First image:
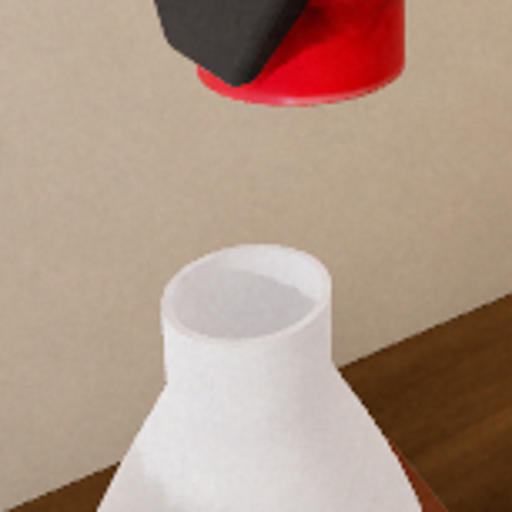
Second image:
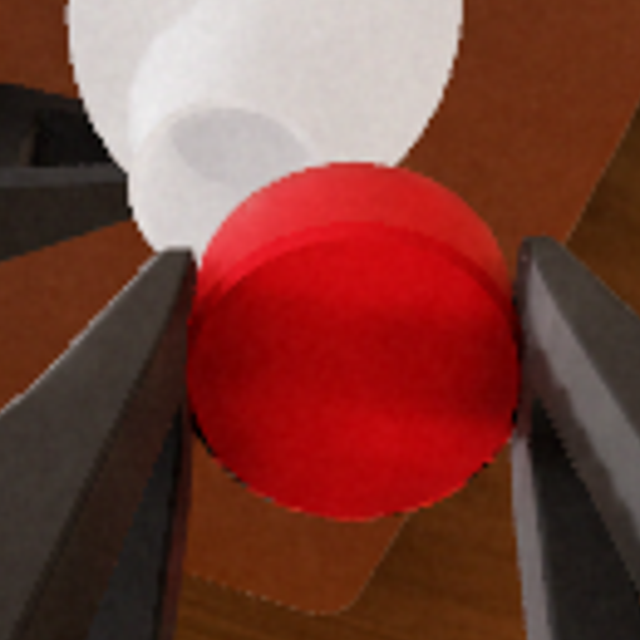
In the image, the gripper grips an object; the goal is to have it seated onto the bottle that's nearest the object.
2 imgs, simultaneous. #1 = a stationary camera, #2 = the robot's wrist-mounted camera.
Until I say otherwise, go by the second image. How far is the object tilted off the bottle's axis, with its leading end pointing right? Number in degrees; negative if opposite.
0.1
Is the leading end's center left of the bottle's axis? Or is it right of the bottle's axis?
Right
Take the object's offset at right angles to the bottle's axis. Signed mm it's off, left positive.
-14 mm
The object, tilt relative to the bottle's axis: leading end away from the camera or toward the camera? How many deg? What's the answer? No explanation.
Away, 1.2 deg
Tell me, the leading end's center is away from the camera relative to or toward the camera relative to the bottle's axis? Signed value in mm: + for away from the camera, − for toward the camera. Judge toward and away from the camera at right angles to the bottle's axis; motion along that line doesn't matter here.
-2
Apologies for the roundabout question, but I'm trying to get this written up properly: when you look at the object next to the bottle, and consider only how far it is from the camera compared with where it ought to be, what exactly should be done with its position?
Move it farther from the camera
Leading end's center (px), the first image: x=303, y=65
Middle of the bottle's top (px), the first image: x=248, y=290
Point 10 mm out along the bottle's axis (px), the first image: x=246, y=233
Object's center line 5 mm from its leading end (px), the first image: x=302, y=35
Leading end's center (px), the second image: x=352, y=308
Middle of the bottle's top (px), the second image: x=229, y=192
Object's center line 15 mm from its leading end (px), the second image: x=355, y=384
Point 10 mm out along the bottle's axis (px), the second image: x=222, y=226
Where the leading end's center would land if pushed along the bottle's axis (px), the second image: x=347, y=185
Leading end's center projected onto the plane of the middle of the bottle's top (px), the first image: x=306, y=243
